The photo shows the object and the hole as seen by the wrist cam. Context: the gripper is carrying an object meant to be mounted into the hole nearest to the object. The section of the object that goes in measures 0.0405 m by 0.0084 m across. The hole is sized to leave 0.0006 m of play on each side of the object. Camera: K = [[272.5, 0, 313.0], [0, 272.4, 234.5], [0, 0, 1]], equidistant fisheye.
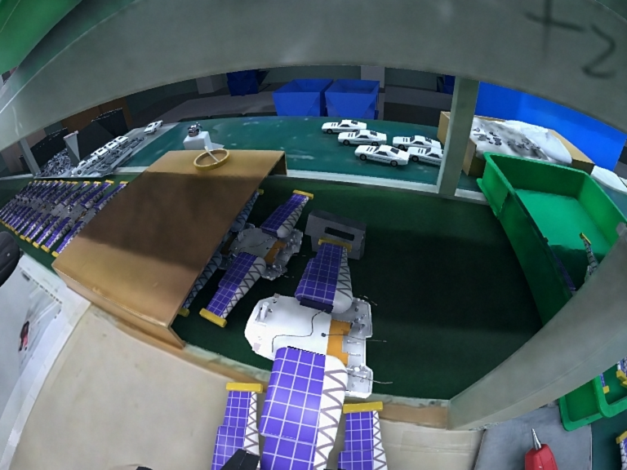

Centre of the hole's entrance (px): (339, 233)
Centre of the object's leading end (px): (335, 242)
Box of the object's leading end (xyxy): [319, 235, 352, 249]
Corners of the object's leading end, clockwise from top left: (320, 235), (352, 243), (350, 249), (319, 241)
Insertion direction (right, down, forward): [0.24, -0.36, 0.90]
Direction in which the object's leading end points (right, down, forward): [0.14, -0.44, 0.89]
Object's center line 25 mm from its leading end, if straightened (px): (331, 250)
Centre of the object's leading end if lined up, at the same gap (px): (335, 243)
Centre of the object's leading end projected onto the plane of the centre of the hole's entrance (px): (339, 232)
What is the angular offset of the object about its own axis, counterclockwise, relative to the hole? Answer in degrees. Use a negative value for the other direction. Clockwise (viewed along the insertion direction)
-1
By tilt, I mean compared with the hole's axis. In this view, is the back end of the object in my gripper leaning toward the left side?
No
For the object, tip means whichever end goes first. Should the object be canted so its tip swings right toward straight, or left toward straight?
Right
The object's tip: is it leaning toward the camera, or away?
toward
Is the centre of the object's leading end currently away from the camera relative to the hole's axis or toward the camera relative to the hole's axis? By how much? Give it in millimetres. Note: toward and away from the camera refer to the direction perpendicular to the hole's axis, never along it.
Toward, 2 mm
